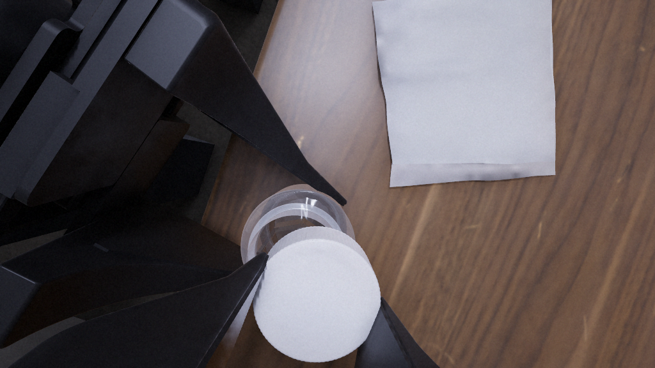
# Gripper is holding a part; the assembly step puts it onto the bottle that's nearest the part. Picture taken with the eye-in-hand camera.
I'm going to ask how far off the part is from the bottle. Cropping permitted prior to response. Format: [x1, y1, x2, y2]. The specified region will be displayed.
[180, 168, 380, 368]
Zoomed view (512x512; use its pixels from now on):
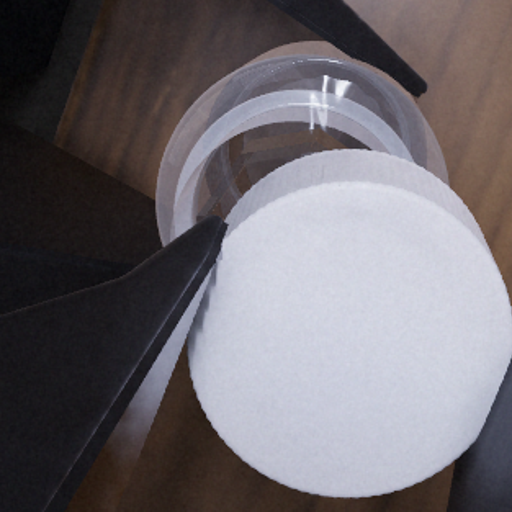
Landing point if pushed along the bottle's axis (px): (350, 281)

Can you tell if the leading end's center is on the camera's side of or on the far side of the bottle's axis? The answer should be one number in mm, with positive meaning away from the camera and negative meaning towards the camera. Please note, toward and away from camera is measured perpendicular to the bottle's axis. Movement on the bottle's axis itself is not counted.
+5.0

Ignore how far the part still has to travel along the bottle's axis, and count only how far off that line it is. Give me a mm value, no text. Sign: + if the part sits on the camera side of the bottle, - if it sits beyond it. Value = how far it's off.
-5.0
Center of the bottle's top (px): (294, 238)

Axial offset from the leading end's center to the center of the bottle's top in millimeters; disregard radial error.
Can't tell exactly from nearly end-on: roughly 0 to 6 mm. A look from the side would settle it.
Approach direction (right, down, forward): [-0.03, -0.05, 1.00]
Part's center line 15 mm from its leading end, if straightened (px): (350, 328)

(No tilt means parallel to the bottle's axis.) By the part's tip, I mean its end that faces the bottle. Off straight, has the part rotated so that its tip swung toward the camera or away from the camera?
Toward the camera
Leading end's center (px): (350, 289)
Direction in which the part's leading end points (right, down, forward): [-0.03, -0.10, 0.99]
